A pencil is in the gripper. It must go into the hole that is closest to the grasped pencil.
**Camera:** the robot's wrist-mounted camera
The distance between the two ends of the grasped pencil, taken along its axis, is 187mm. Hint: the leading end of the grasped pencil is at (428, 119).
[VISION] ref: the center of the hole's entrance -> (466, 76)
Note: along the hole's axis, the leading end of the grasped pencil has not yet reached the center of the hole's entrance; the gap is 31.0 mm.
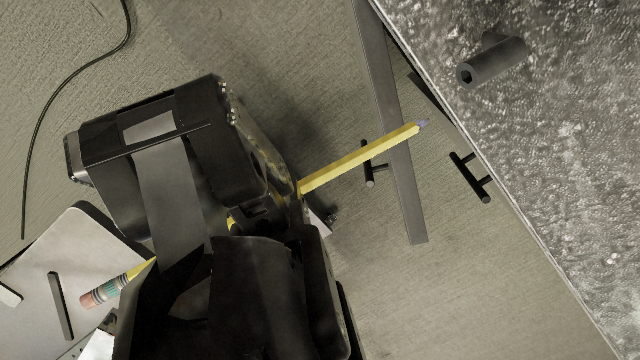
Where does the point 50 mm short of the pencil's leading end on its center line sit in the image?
(356, 158)
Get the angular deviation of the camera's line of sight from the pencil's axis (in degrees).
53.8°
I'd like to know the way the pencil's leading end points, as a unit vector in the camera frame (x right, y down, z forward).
[0.85, -0.45, 0.28]
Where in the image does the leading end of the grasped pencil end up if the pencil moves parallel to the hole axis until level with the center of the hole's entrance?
(471, 95)
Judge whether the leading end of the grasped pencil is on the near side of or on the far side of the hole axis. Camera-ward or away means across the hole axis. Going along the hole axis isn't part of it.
far side
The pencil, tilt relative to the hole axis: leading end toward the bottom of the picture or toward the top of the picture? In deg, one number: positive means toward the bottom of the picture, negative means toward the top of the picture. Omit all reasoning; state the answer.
1.4
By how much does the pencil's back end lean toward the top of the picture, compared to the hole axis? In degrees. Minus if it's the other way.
1.4
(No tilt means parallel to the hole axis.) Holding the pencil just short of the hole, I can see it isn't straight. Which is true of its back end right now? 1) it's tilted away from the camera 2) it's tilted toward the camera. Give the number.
2
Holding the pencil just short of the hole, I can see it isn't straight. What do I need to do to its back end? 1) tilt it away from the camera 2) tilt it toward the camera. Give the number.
1
